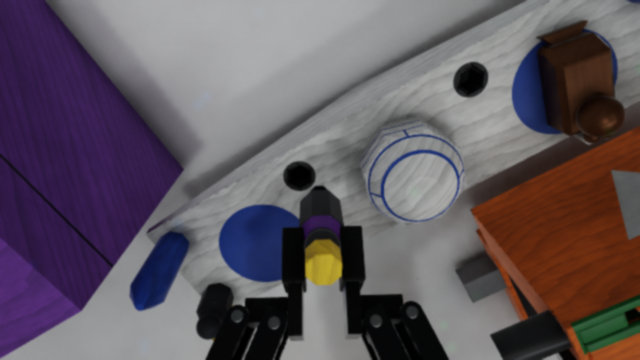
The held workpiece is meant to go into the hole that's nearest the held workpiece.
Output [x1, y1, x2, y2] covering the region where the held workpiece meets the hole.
[280, 150, 380, 250]
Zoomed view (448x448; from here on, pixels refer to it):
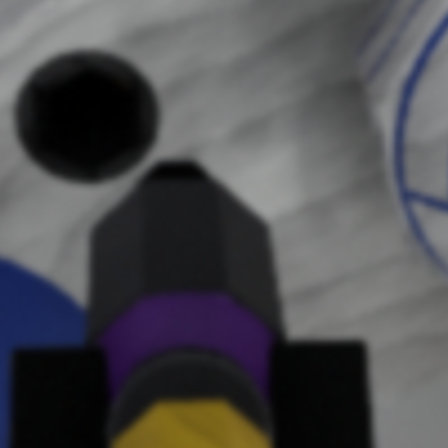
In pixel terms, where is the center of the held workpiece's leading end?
(176, 187)
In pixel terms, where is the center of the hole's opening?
(87, 117)
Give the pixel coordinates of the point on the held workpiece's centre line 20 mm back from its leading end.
(182, 295)
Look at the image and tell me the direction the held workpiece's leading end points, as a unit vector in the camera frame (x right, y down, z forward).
[-0.02, -0.38, 0.92]
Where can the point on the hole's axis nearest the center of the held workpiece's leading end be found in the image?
(83, 209)
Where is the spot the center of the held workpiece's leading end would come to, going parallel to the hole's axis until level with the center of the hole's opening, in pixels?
(169, 97)
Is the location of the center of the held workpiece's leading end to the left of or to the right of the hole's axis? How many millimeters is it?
Right, 8.0 mm
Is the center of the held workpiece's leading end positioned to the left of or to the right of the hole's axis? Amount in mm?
Right, 8.0 mm
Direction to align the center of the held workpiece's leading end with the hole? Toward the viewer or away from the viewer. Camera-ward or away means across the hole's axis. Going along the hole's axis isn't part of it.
Away
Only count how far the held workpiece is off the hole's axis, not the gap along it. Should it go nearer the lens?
No
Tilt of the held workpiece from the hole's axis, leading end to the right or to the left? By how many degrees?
0 degrees
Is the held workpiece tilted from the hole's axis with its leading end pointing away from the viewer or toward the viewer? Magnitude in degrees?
Away, 1 degree
